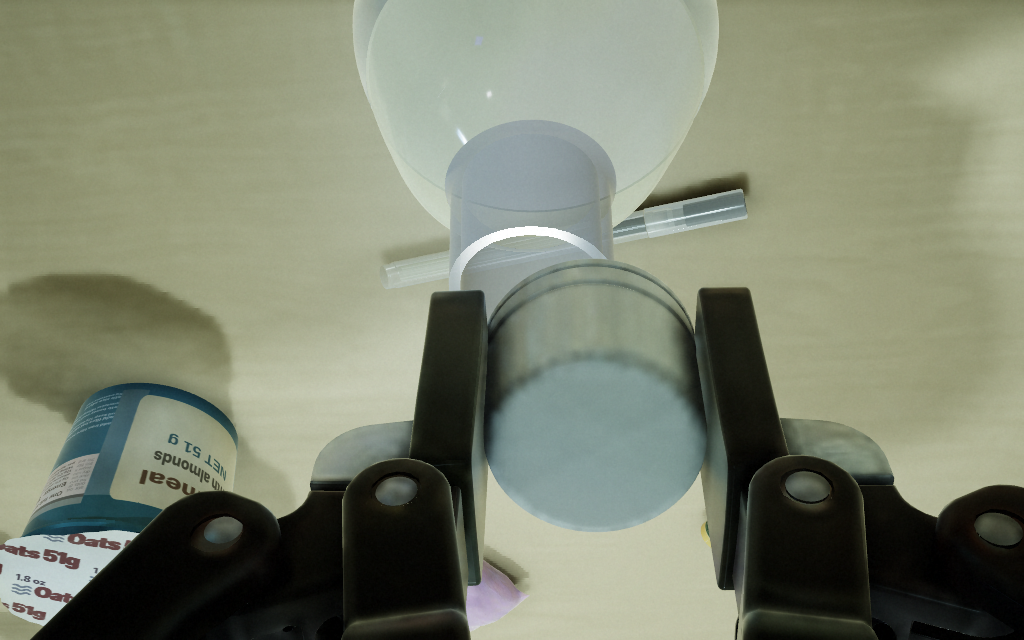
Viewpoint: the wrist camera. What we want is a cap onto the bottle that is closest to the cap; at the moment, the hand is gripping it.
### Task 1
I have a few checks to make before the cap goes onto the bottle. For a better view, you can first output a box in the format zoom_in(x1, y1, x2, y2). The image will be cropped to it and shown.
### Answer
zoom_in(310, 80, 790, 560)
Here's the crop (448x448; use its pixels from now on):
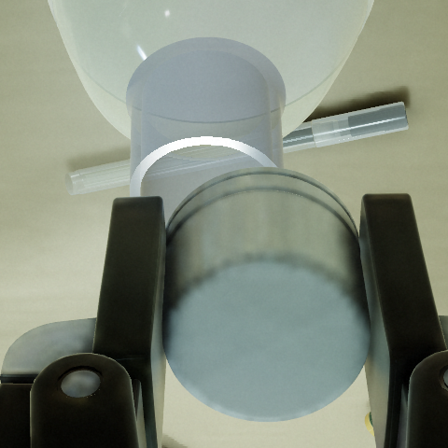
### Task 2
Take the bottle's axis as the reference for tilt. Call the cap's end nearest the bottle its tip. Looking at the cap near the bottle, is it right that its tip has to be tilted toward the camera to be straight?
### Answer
Yes
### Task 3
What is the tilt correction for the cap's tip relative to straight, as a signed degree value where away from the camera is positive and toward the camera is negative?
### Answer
-18°
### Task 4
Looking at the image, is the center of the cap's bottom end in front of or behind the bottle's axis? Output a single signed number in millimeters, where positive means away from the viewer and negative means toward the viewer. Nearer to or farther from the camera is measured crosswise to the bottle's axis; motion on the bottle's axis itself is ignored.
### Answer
+6
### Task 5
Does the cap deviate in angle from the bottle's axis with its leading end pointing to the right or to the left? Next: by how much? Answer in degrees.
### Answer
0°
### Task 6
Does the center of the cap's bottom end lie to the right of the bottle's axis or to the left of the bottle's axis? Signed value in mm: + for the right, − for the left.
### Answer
+8
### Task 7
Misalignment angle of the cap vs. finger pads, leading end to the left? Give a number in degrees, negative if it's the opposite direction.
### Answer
0
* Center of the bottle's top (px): [208, 194]
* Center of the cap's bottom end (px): [259, 253]
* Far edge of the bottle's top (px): [210, 247]
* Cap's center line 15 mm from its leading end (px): [261, 305]
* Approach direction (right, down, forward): [0.02, -0.73, 0.68]
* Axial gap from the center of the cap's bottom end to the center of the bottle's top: 7 mm
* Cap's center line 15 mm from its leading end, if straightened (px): [261, 328]
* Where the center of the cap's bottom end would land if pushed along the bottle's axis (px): [258, 221]
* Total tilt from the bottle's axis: 18°
